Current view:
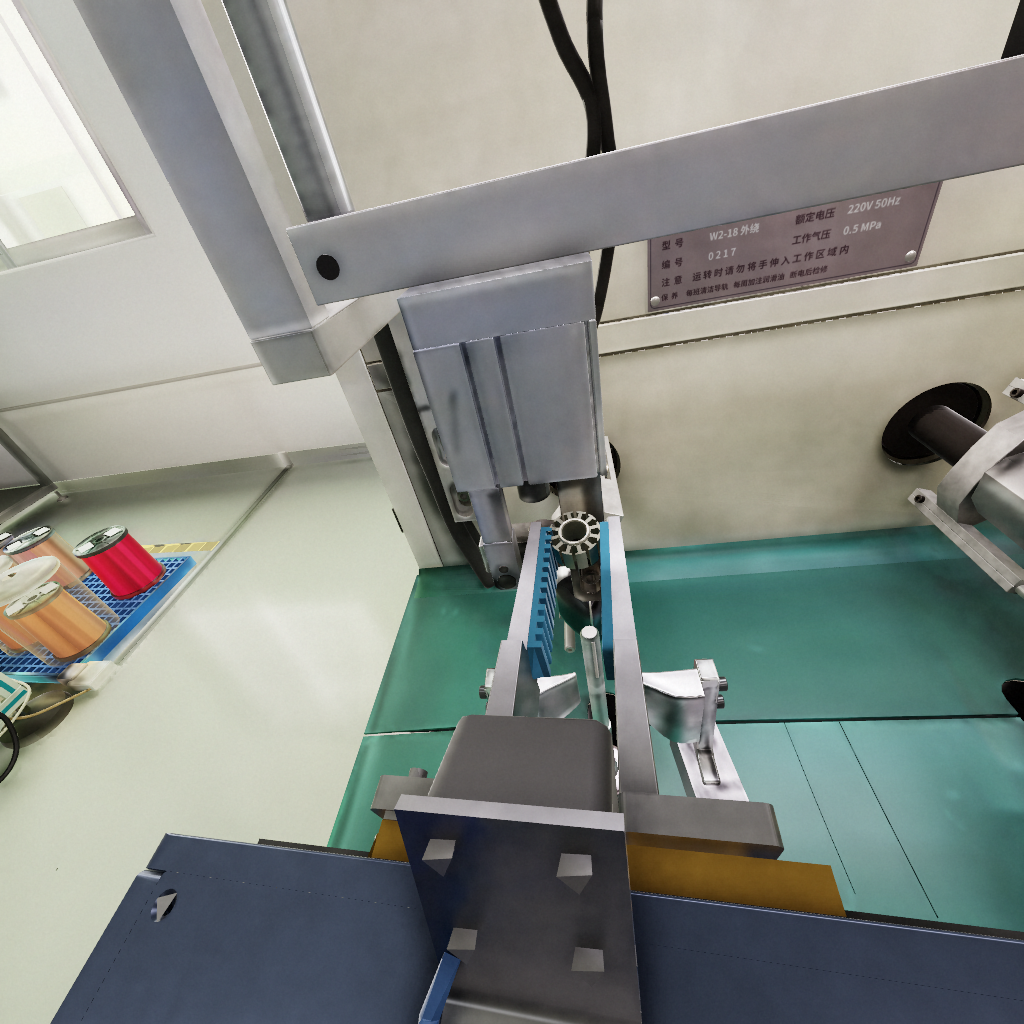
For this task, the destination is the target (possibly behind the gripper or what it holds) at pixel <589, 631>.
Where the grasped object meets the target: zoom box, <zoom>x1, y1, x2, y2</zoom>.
<zoom>490, 500, 670, 680</zoom>
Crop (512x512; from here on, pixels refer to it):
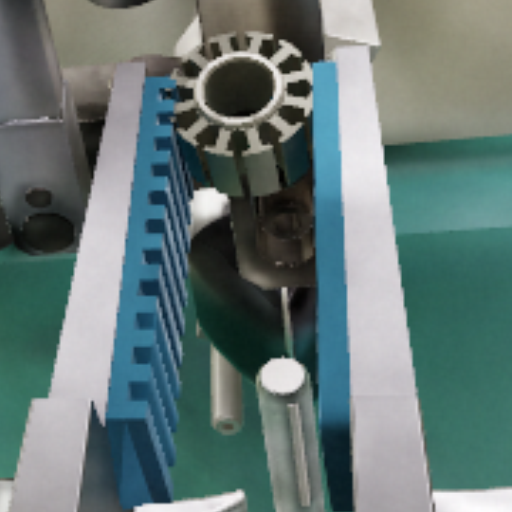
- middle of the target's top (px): (282,375)
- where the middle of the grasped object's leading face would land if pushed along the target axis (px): (276,341)
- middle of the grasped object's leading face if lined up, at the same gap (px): (255,171)

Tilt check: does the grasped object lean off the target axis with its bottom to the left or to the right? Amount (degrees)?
2.6° right
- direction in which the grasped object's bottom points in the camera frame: [0.23, 0.59, 0.77]

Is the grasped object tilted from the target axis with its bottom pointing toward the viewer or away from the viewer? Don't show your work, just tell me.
away

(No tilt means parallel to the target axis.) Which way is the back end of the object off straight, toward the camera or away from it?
Toward the camera, by 15.3°.
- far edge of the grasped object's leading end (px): (241,81)
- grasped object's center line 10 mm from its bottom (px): (239,93)

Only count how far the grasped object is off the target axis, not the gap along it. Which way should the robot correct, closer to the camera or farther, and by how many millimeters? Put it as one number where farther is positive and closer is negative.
-5.9 mm
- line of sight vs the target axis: 37.6°
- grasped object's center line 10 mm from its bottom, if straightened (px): (241,76)
